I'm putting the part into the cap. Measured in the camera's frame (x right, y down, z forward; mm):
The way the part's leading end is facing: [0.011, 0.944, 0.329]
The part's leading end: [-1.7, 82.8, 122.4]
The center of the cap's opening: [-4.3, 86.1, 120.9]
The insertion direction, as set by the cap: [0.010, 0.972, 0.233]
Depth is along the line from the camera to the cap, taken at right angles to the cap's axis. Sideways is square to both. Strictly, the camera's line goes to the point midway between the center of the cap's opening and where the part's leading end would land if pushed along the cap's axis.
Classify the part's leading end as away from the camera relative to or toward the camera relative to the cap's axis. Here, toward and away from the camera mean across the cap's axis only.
away

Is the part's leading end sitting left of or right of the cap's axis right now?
right

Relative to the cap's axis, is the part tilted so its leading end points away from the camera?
yes

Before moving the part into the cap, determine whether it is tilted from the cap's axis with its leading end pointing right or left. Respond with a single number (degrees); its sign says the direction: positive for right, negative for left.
0
